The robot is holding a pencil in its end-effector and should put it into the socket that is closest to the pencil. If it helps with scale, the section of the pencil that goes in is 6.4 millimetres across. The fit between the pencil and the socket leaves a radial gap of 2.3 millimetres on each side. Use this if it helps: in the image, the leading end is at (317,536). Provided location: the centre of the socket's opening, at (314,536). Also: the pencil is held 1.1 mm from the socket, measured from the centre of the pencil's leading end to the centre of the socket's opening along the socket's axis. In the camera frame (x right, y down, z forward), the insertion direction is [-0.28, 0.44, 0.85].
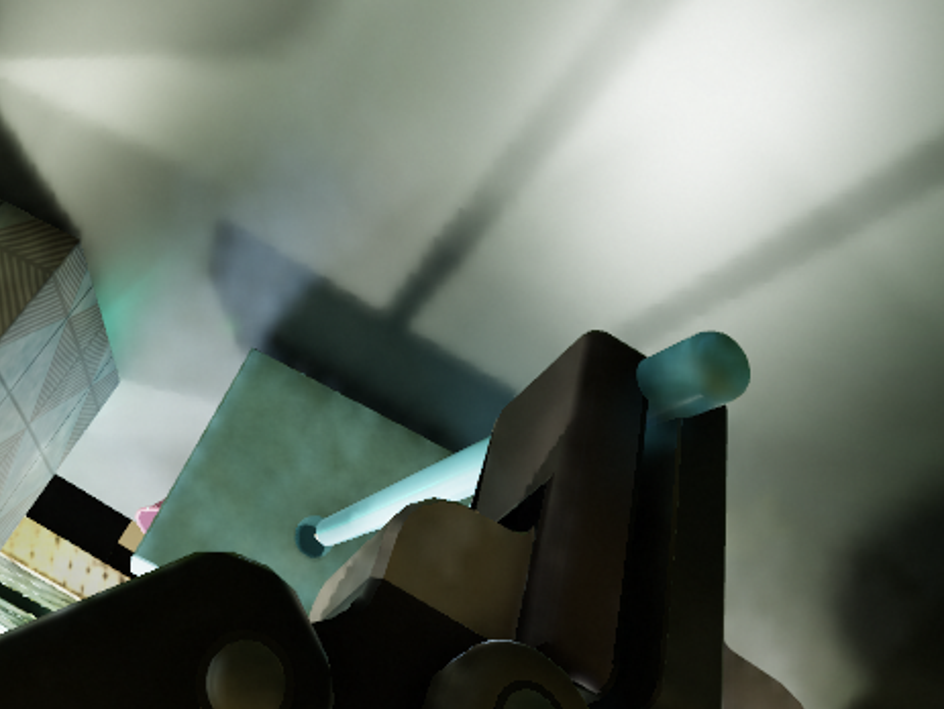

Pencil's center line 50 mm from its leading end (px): (365,516)
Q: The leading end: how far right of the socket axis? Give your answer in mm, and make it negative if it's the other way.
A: 0.5
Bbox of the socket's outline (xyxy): [294, 515, 334, 557]
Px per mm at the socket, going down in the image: 3.8
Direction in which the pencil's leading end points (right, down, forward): [-0.30, 0.37, 0.88]
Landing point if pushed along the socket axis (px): (316,537)
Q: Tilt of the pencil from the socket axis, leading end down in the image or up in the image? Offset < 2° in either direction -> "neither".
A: Up
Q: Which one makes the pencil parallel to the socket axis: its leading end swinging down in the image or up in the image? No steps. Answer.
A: Down
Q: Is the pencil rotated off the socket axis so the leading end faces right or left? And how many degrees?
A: Left, 1°
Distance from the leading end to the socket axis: 0.5 mm
